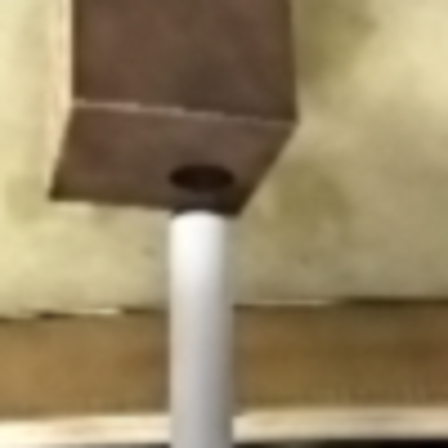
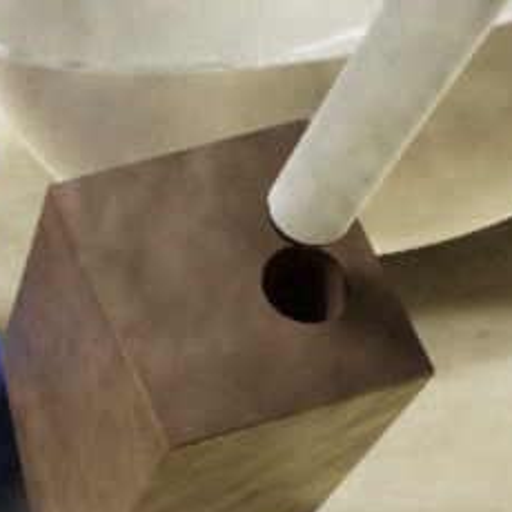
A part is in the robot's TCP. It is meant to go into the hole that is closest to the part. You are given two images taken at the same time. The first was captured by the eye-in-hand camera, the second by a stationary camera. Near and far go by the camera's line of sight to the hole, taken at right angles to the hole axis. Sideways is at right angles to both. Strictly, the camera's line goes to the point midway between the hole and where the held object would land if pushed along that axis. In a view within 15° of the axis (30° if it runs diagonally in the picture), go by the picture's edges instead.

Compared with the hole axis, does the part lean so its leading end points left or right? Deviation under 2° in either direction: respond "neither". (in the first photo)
neither
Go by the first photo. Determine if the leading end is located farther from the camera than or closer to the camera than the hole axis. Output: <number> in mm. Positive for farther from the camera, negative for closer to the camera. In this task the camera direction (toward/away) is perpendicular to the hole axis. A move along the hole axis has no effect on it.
-3.7
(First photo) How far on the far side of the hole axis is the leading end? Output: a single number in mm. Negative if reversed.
-3.7
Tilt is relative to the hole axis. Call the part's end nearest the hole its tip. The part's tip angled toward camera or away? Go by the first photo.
toward
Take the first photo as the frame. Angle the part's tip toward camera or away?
away
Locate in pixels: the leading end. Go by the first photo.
[199, 215]
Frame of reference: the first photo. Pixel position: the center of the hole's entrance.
[201, 178]
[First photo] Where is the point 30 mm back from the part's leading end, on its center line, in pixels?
[201, 432]
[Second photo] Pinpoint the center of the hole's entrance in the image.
[306, 284]
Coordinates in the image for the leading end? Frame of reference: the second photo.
[305, 215]
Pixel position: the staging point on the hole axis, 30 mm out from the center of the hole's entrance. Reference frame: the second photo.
[434, 79]
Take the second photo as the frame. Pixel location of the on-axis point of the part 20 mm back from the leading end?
[394, 78]
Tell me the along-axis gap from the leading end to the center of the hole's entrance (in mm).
7.2 mm
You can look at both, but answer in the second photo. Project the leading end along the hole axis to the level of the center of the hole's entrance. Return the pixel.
[280, 258]
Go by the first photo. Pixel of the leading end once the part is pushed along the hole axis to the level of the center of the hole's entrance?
[198, 167]
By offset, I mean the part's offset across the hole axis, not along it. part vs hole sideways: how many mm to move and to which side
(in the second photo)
3.5 mm, right
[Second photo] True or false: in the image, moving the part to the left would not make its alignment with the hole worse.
False
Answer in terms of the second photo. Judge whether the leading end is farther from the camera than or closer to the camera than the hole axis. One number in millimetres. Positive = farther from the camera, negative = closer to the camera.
1.3
